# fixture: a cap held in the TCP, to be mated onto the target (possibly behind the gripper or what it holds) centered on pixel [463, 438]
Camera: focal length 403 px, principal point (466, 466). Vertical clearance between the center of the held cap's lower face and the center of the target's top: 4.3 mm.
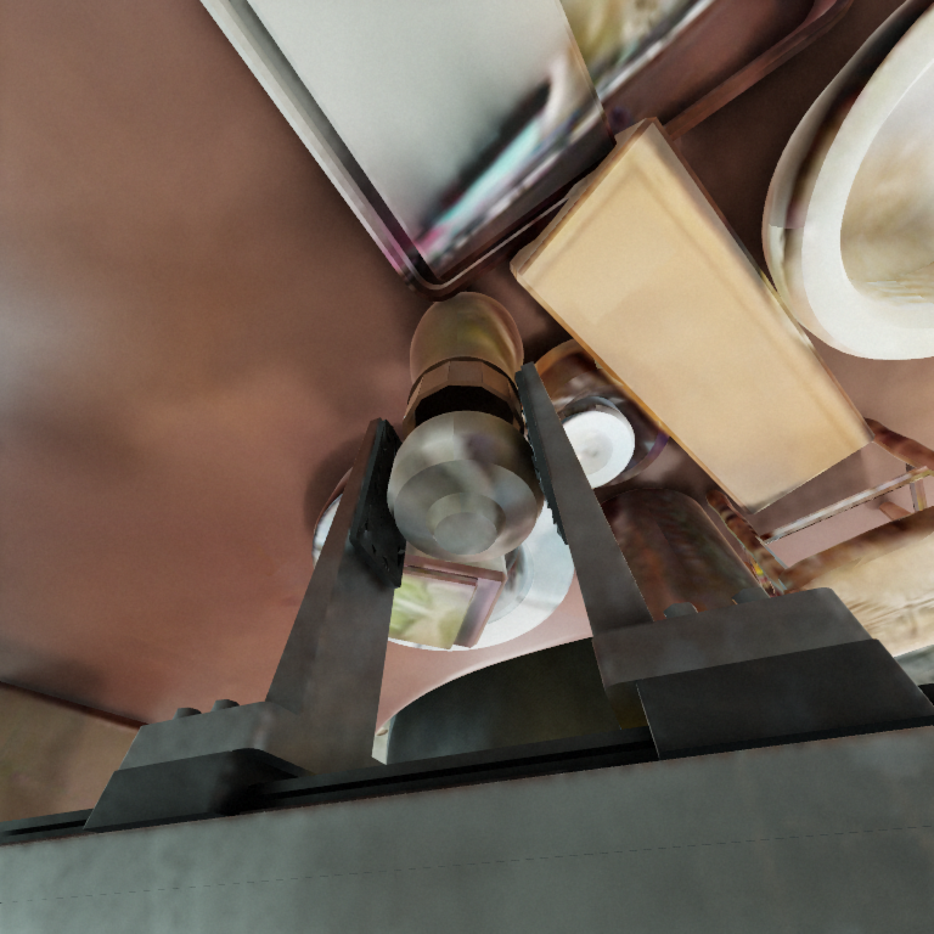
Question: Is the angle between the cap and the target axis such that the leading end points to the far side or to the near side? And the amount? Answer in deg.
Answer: 6° to the near side
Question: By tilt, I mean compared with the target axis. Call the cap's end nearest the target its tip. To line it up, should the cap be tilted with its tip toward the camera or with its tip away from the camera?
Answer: Tilt it 6° with its tip away from the camera.
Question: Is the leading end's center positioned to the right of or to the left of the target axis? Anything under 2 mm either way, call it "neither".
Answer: neither
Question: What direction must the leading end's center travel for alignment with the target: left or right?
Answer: Left
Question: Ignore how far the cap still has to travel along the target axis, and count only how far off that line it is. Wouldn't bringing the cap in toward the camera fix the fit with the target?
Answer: Yes
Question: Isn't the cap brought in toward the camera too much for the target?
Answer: No
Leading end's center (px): (465, 469)
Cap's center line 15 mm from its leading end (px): (465, 503)
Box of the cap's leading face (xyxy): [397, 409, 534, 518]
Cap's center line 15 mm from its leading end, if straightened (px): (465, 499)
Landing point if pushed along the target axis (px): (466, 462)
